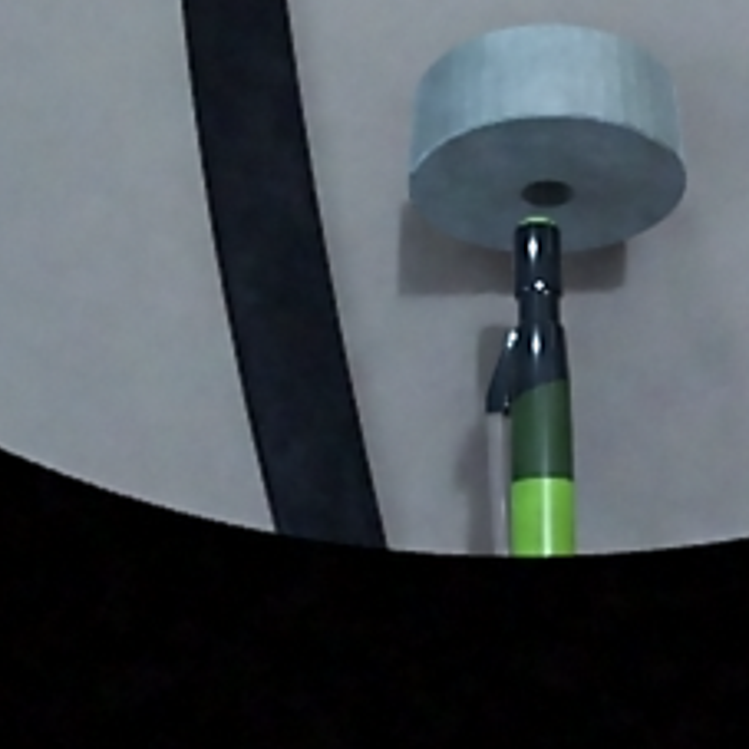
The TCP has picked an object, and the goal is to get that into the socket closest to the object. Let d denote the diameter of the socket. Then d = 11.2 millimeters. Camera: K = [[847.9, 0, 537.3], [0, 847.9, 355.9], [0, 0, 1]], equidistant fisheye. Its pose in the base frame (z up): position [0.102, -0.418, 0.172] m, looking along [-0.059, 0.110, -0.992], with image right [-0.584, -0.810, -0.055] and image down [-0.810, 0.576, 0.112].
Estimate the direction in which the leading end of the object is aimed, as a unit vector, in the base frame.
[0.76, -0.49, -0.43]
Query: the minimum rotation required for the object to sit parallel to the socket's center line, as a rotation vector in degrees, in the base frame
[0, 0, 0]
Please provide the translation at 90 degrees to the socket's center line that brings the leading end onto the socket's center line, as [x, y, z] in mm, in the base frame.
[-1.3, -1.9, -0.1]
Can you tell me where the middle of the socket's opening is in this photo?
(547, 194)
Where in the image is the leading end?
(536, 224)
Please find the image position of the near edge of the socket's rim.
(547, 180)
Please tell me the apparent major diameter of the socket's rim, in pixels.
55 px
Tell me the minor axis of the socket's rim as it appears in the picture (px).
27 px
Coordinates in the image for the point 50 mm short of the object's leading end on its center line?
(542, 472)
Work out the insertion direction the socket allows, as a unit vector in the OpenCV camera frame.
[-0.02, -0.95, 0.32]
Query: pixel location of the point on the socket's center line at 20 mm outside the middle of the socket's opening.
(550, 284)
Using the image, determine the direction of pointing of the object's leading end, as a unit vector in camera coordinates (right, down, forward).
[-0.02, -0.95, 0.32]
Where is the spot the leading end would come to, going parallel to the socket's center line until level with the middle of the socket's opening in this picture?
(536, 194)
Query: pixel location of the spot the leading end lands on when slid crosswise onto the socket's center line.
(548, 224)
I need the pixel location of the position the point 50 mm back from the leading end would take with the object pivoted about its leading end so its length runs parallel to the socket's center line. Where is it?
(541, 473)
